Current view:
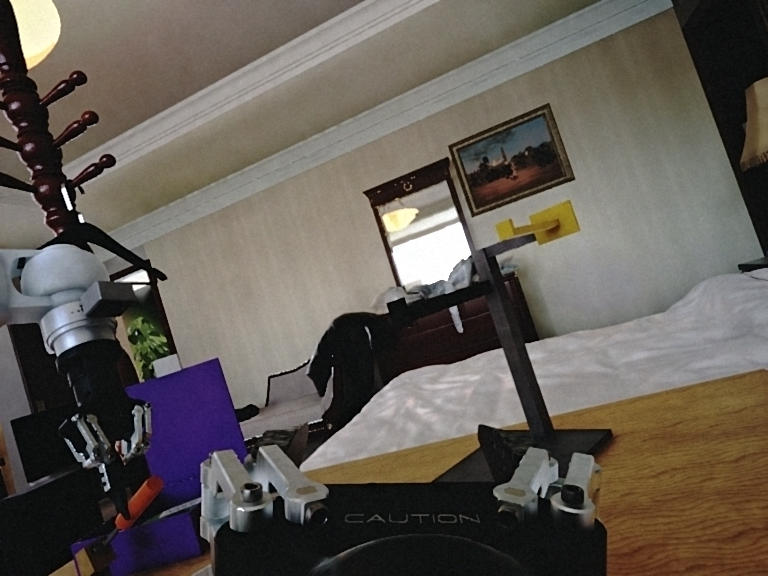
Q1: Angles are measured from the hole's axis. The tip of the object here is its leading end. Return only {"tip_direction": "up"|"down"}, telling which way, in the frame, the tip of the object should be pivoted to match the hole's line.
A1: {"tip_direction": "up"}

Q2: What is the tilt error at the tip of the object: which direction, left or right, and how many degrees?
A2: Right, 4.6°

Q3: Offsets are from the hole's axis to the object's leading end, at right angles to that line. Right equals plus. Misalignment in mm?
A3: 2 mm

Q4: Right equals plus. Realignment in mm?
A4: -2 mm

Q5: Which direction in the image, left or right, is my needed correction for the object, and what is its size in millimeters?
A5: Left, 2 mm

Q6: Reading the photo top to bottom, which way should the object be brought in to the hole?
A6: Toward the top
